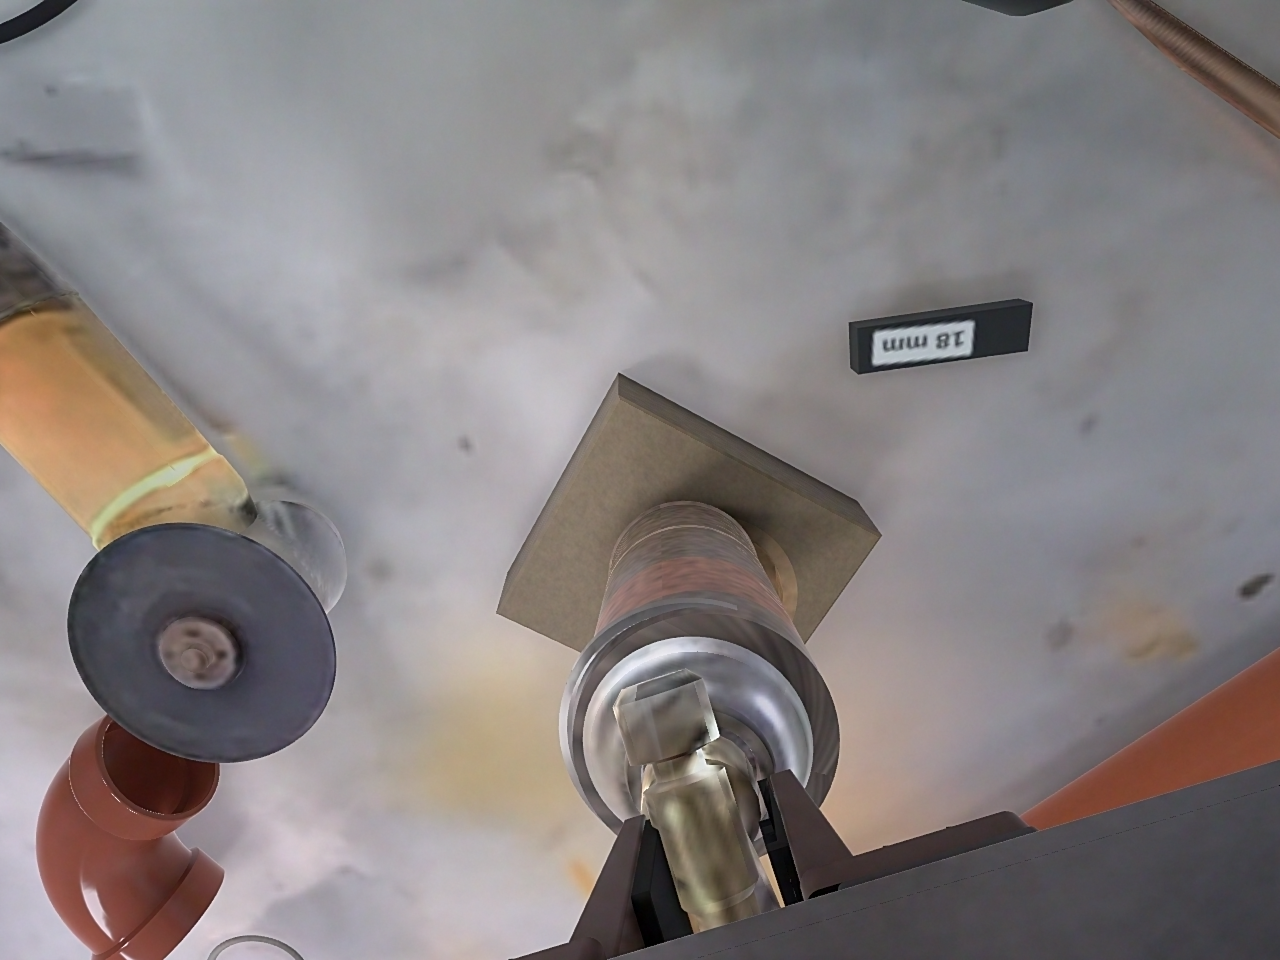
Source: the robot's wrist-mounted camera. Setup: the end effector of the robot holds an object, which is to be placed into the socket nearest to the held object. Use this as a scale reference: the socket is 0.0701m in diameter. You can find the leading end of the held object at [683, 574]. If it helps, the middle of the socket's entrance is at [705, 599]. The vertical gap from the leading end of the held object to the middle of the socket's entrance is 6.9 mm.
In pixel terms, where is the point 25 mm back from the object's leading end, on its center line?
[685, 589]
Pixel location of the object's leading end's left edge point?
[610, 587]
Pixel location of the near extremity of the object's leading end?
[670, 501]
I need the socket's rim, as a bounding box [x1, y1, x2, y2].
[628, 529, 782, 666]
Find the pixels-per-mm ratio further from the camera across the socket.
2.0
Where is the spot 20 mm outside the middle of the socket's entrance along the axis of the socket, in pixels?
[710, 622]
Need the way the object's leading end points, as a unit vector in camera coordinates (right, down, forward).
[0.02, -0.13, 0.99]
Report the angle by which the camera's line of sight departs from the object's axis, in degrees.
14°
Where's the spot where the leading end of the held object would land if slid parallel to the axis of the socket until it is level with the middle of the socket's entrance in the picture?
[682, 567]
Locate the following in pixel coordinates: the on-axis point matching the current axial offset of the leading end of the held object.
[707, 607]
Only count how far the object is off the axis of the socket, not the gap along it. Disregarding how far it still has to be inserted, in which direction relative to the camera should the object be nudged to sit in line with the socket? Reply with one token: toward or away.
away
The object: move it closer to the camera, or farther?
Farther
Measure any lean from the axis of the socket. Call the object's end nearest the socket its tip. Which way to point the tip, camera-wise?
Toward the camera.
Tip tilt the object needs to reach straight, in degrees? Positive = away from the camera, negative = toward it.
-13°
